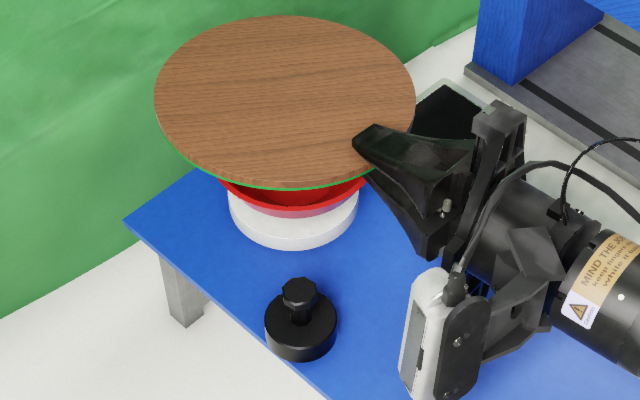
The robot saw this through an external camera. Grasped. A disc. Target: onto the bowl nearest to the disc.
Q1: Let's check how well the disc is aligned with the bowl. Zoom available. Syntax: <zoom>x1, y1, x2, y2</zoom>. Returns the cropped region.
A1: <zoom>90, 10, 450, 370</zoom>
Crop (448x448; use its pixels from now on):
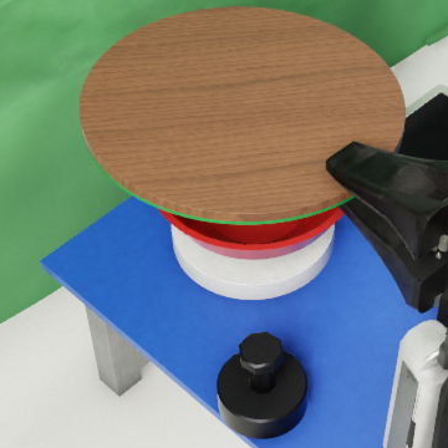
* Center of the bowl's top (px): (254, 167)
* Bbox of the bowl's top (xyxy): [146, 93, 361, 249]
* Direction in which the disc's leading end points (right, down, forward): [-0.04, 0.71, 0.71]
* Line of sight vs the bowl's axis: 43 degrees
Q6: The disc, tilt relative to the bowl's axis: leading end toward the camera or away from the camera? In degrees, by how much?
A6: Toward, 5 degrees
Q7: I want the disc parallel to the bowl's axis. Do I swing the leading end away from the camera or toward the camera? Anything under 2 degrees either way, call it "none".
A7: Away
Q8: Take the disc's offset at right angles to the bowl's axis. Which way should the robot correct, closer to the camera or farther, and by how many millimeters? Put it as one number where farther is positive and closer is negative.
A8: -14.4 mm
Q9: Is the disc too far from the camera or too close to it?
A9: Too far from the camera, by 14.4 mm.
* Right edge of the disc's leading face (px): (403, 112)
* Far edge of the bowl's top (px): (251, 92)
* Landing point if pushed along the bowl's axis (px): (244, 146)
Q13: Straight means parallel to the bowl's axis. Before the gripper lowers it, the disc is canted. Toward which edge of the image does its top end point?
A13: Right
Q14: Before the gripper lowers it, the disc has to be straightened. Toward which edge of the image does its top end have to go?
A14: Left
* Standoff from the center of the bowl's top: 23.9 mm
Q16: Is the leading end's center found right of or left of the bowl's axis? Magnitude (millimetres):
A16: Left, 4.4 mm
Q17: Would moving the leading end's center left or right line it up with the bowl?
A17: Right
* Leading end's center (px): (243, 112)
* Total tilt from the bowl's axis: 5 degrees
